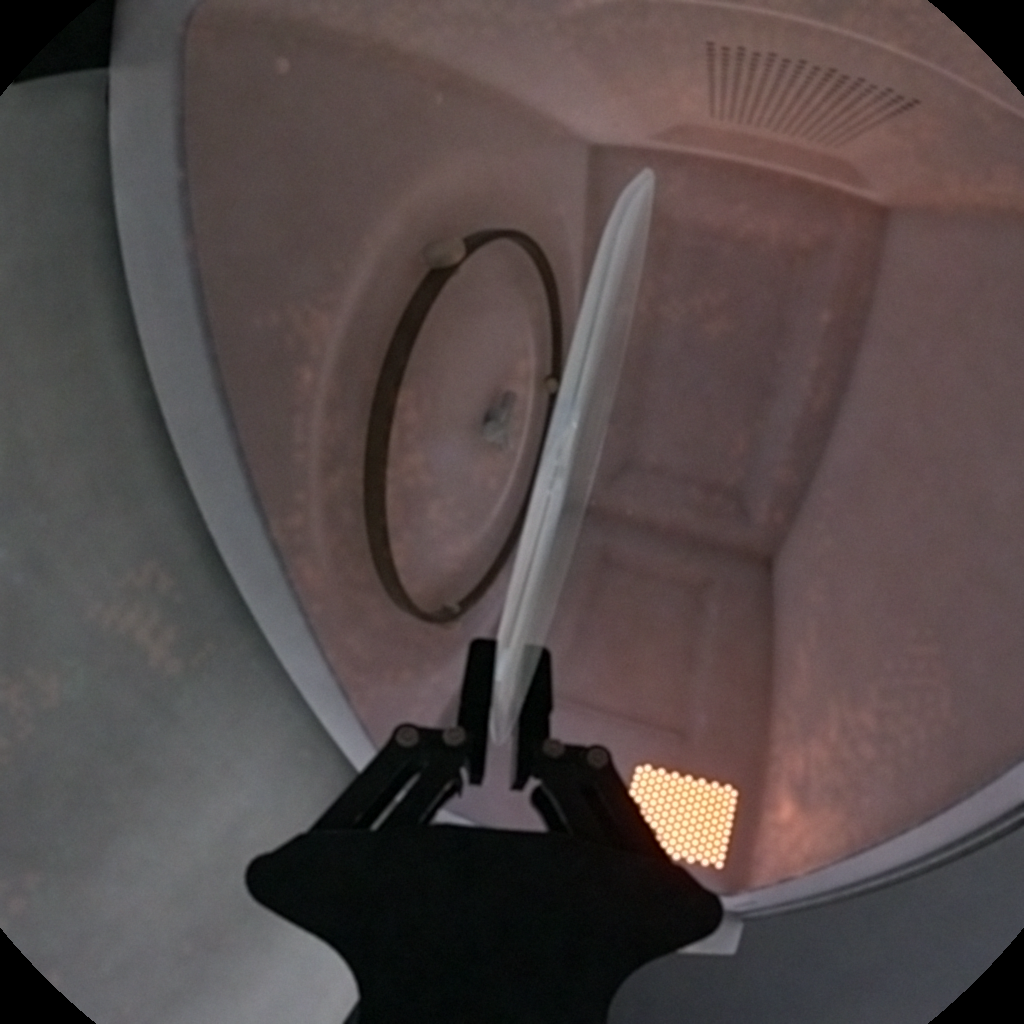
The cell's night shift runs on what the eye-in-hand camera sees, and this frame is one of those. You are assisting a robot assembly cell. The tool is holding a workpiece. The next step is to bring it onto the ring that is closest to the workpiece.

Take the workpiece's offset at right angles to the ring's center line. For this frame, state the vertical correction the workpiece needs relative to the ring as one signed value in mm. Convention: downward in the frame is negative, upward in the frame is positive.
+3.0 mm

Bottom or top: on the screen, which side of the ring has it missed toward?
bottom

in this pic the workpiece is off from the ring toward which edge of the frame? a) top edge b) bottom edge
b

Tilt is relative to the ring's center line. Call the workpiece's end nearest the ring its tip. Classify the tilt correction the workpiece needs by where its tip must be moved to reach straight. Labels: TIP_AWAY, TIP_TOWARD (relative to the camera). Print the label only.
TIP_AWAY

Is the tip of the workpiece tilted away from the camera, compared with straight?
No

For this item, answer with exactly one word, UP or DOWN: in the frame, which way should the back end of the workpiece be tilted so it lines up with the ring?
UP
